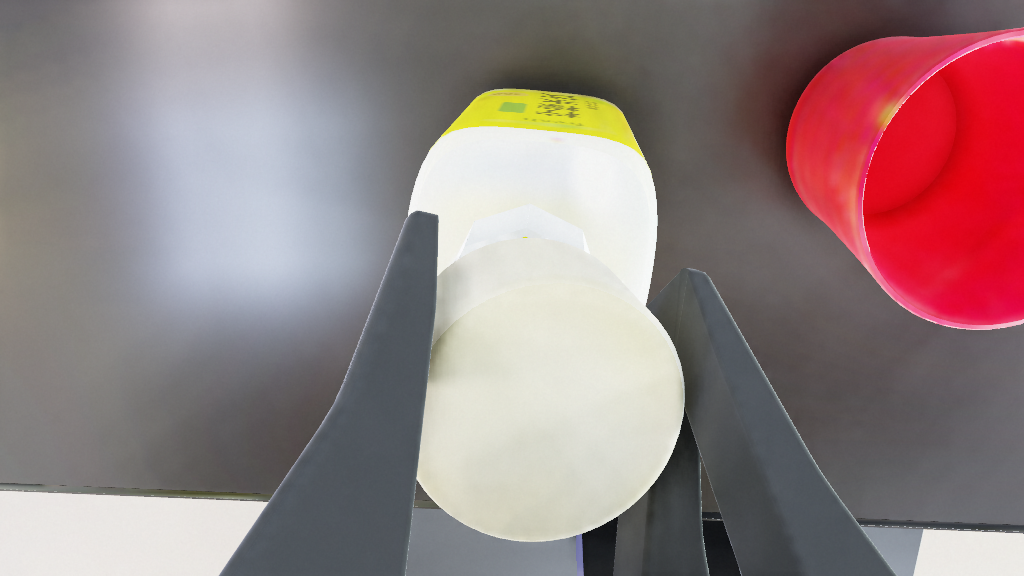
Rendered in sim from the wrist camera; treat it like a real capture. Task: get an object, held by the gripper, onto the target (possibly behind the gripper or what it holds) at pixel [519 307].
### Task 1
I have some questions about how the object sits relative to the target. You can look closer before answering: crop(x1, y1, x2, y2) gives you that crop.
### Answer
crop(300, 80, 720, 500)
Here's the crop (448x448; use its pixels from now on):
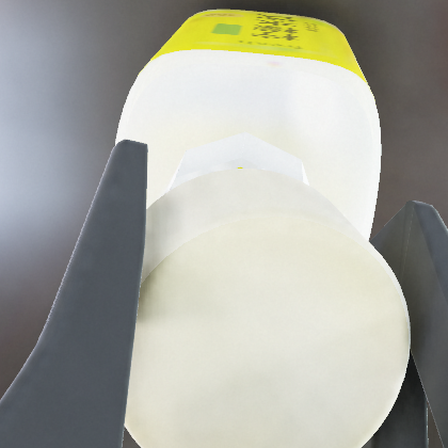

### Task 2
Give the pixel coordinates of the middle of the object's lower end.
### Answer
(238, 295)

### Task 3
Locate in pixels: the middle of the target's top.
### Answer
(233, 242)

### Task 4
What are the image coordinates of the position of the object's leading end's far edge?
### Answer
(226, 413)

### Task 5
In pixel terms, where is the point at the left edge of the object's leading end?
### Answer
(106, 287)

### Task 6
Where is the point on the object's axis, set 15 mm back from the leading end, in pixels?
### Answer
(257, 341)

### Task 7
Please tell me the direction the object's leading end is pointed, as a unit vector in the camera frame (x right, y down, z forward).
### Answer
[-0.13, -0.27, 0.95]

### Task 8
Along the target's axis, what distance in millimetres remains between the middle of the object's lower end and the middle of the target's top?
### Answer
27.9 mm

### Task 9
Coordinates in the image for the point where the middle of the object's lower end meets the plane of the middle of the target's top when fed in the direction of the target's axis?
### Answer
(245, 224)

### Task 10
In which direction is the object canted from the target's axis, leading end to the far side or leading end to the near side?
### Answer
Far side

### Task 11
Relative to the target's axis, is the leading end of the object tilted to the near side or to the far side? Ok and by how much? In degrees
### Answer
Far side, 5°

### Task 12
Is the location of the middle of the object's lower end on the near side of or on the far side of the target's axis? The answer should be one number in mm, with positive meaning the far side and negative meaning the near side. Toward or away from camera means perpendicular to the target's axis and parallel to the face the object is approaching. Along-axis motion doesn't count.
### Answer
-3.4

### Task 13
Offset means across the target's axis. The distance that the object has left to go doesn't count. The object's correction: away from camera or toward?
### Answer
Away from the camera.

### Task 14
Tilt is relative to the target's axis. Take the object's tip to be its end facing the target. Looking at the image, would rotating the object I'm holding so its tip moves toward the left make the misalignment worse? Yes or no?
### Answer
Yes

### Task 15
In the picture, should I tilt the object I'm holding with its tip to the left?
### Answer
No
